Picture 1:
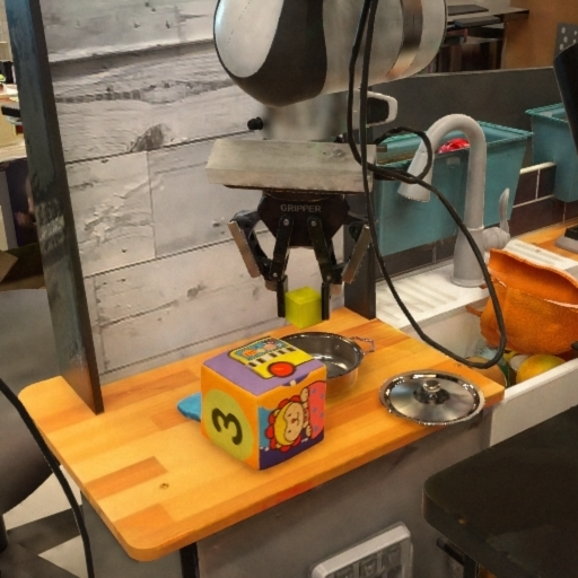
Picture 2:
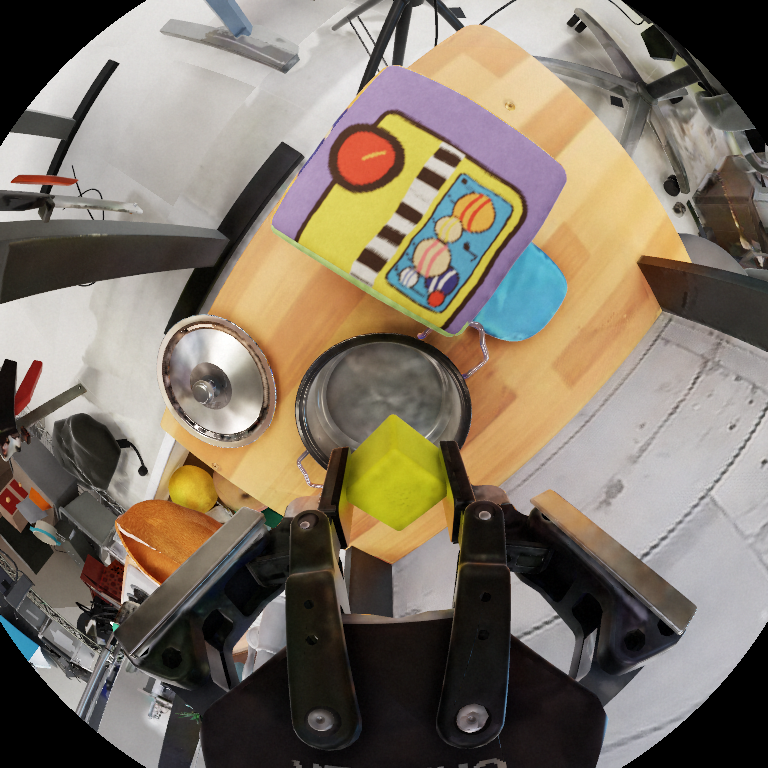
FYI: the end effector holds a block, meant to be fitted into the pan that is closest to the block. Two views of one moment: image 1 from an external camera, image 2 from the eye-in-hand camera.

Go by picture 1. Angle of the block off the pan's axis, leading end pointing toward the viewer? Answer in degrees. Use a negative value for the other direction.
-1
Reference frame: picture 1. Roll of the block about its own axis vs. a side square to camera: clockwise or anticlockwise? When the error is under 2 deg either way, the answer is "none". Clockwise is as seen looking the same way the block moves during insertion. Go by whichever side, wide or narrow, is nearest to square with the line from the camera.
anticlockwise
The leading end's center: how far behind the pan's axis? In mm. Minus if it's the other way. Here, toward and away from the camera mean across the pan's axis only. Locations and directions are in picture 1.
-5
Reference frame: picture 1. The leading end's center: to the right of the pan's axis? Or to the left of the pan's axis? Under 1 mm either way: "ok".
left
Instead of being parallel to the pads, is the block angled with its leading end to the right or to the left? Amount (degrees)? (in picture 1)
0 deg
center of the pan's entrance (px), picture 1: (313, 354)
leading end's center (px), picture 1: (304, 320)
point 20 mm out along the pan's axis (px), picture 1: (312, 336)
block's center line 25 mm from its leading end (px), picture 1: (304, 297)
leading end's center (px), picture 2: (395, 452)
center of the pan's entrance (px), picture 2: (382, 421)
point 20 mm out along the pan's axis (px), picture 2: (382, 441)
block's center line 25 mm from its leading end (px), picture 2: (396, 489)
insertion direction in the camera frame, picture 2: [0.01, -0.38, 0.93]
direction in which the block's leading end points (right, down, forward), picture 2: [0.01, -0.36, 0.93]
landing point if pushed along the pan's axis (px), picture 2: (393, 411)
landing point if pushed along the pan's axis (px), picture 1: (305, 356)
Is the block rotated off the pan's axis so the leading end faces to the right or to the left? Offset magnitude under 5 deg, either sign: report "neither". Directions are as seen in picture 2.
neither
